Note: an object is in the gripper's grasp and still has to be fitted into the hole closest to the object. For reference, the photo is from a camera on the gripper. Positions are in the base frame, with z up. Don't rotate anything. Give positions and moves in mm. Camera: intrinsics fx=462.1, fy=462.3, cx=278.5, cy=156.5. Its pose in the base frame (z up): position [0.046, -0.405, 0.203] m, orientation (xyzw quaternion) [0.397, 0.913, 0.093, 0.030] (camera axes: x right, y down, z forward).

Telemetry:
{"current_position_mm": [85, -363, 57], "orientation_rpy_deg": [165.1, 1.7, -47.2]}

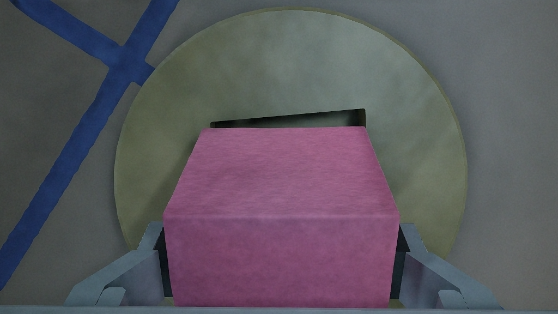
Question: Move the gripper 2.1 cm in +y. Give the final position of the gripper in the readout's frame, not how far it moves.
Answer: [85, -342, 57]
